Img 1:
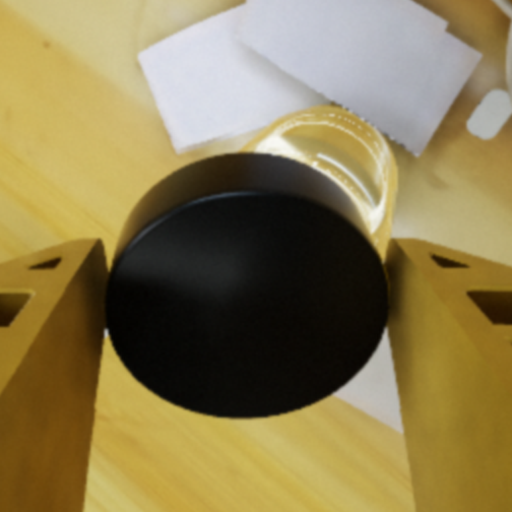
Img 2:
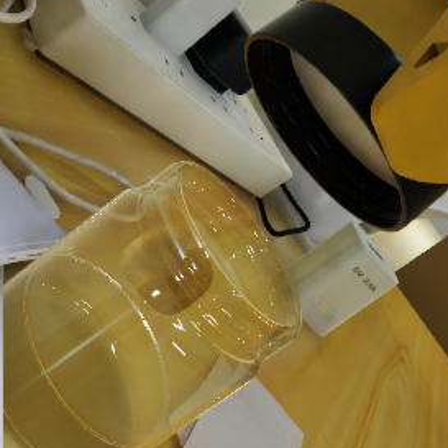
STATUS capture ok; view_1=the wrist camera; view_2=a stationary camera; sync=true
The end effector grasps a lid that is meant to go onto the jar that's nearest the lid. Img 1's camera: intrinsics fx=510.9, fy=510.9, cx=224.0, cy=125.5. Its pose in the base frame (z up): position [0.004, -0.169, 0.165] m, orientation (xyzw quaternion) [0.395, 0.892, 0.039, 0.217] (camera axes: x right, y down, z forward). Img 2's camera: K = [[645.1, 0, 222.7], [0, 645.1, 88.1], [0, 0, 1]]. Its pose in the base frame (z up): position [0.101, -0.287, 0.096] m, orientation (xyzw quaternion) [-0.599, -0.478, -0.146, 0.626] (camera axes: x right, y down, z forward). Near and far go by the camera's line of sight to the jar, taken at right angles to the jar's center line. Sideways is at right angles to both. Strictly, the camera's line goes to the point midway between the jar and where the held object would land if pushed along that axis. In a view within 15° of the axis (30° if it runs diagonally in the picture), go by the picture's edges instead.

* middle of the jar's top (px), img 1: [281, 246]
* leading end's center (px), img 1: [243, 266]
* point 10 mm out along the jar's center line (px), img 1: [270, 266]
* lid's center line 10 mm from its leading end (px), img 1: [246, 303]
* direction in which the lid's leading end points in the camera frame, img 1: [-0.02, -0.40, 0.92]
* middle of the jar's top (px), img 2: [240, 242]
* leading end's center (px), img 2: [315, 136]
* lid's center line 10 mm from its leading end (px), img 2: [352, 109]
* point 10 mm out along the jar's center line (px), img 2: [276, 215]
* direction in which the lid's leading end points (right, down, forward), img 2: [-0.79, 0.56, -0.23]
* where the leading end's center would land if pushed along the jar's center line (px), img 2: [213, 213]
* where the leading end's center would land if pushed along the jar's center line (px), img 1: [280, 210]
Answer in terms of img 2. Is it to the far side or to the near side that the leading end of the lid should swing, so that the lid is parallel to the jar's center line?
far side
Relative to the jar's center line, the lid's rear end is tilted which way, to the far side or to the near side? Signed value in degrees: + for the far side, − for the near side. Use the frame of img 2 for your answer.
24
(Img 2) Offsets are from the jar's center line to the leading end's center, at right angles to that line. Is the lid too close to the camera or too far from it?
Too close
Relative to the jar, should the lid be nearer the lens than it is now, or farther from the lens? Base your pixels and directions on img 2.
Farther
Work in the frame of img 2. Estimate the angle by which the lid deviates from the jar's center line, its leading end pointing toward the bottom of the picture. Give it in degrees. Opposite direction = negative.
1
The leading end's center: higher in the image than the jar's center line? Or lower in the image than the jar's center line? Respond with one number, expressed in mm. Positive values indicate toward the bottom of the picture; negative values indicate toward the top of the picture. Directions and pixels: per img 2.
-8.4
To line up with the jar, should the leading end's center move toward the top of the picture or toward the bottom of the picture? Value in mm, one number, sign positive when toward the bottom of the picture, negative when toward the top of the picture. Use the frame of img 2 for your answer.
8.4
